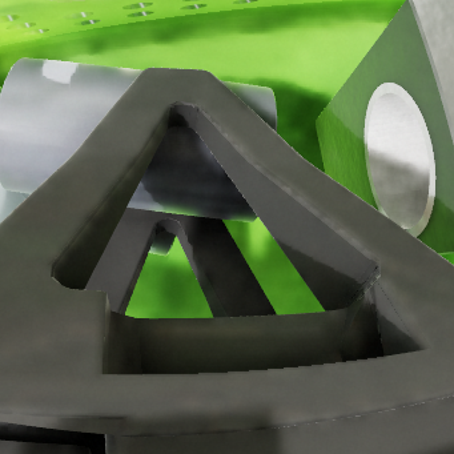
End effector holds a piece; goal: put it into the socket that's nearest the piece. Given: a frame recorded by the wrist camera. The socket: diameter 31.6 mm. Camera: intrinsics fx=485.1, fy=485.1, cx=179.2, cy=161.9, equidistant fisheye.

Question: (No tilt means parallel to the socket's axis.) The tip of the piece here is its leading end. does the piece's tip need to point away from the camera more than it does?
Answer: no
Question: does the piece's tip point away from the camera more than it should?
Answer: yes
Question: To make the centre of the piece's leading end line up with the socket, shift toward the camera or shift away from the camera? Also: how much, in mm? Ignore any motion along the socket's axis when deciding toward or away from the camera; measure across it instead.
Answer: Toward, 4 mm
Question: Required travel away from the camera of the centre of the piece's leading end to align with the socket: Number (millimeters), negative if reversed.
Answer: -4
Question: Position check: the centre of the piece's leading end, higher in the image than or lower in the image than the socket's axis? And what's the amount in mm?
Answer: Higher, 6 mm
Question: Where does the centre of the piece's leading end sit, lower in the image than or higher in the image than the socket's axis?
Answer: Higher
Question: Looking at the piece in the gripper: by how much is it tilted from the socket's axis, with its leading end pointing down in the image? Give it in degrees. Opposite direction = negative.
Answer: 15
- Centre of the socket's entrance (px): x=395, y=161
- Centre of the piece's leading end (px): x=260, y=155
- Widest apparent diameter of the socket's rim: 137 px
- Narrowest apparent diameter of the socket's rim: 59 px
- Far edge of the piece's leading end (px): x=248, y=158
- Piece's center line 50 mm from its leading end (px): x=41, y=127
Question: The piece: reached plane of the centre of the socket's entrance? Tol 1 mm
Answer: No
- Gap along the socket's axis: 31 mm
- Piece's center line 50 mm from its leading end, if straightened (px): x=42, y=186
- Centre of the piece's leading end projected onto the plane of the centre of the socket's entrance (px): x=383, y=137
